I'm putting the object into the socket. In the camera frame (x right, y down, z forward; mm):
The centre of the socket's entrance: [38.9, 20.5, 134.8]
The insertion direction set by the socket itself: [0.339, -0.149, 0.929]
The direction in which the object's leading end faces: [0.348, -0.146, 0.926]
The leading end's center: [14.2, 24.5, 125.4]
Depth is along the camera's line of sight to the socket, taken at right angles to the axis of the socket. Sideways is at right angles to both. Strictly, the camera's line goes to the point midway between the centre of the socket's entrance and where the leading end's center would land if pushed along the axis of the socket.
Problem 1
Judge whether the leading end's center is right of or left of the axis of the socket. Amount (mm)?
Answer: 17.4 mm left

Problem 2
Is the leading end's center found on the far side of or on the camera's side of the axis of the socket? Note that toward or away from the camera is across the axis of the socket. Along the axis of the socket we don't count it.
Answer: far side

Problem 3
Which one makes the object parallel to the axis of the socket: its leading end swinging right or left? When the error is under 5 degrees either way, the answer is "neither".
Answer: neither
